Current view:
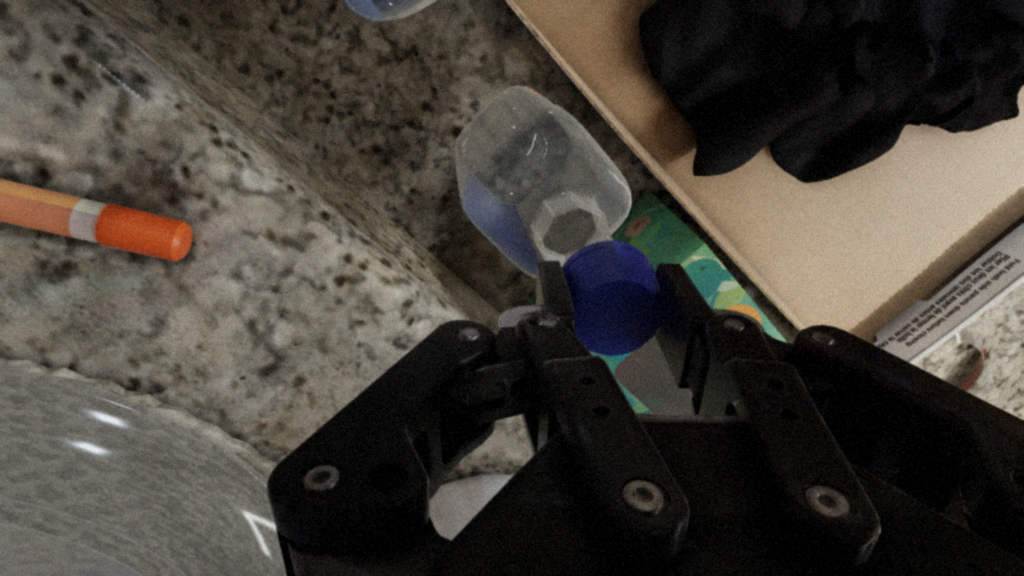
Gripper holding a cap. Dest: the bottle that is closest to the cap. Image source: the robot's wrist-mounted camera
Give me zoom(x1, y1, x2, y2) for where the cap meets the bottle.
zoom(460, 110, 680, 330)
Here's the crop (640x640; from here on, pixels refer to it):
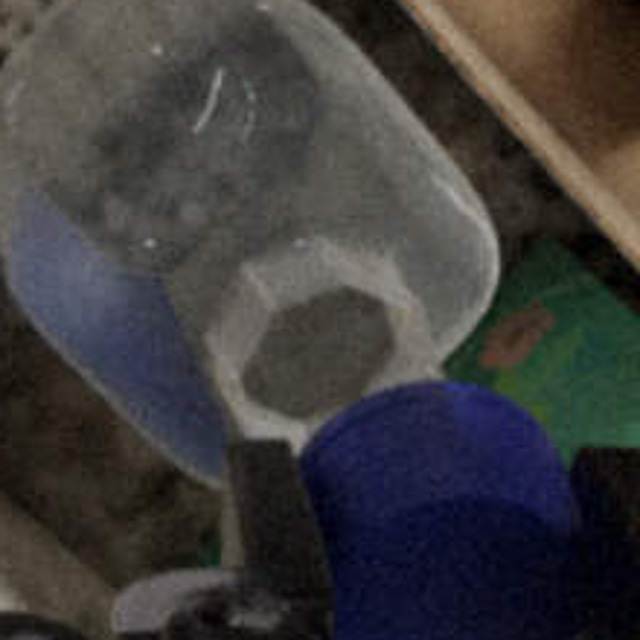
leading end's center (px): [420, 509]
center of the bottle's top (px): [336, 380]
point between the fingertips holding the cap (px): [424, 529]
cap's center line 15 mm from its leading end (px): [445, 576]
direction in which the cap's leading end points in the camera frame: [-0.02, -0.46, 0.89]
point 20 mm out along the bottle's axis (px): [380, 442]
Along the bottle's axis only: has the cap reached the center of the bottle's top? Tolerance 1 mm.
no
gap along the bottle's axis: 0.0177 m
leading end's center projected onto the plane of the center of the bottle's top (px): [379, 449]
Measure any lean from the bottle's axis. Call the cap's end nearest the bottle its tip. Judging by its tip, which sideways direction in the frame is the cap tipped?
Right
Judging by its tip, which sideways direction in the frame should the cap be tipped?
Left
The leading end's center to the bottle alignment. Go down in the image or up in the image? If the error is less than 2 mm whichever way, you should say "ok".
up
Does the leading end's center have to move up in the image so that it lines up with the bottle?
yes
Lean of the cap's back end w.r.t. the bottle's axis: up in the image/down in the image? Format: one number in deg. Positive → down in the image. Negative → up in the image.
3.0
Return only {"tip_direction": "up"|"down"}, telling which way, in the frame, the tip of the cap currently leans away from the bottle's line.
{"tip_direction": "up"}
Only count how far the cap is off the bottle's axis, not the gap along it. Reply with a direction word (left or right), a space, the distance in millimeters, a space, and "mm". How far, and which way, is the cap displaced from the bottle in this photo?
right 5.7 mm
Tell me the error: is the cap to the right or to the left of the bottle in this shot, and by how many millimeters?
To the right, 5.7 millimeters
